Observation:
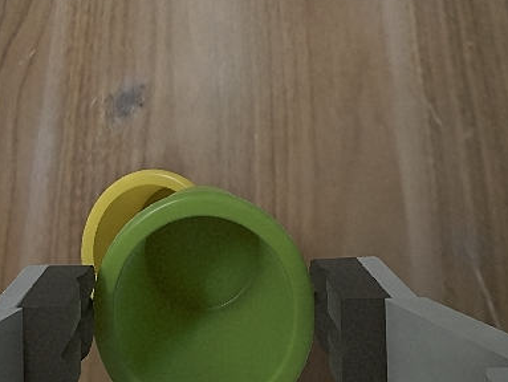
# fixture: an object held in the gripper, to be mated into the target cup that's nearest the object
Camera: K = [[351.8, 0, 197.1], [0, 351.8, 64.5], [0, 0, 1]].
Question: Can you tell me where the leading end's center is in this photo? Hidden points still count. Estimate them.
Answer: (202, 246)
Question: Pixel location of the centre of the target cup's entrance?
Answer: (148, 250)
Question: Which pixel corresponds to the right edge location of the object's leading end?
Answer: (262, 244)
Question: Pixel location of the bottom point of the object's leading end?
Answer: (202, 311)
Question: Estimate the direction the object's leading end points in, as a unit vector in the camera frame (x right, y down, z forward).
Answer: [0.01, 0.11, 0.99]
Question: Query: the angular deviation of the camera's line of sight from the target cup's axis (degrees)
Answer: 25.2 degrees
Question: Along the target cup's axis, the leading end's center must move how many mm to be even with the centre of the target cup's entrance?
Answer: 5.9 mm
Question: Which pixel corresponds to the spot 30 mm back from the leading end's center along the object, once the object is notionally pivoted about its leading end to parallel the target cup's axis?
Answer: (173, 274)
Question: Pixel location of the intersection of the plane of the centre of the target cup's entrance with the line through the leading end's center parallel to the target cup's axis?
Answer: (206, 242)
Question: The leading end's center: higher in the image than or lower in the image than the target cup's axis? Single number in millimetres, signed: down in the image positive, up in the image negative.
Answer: -3.6
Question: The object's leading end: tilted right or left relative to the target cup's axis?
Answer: left
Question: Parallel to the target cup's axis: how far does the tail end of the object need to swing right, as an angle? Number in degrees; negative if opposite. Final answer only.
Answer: -14.2
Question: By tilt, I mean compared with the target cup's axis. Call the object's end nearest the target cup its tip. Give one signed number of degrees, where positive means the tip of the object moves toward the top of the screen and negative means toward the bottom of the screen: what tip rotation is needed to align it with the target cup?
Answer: -8.7
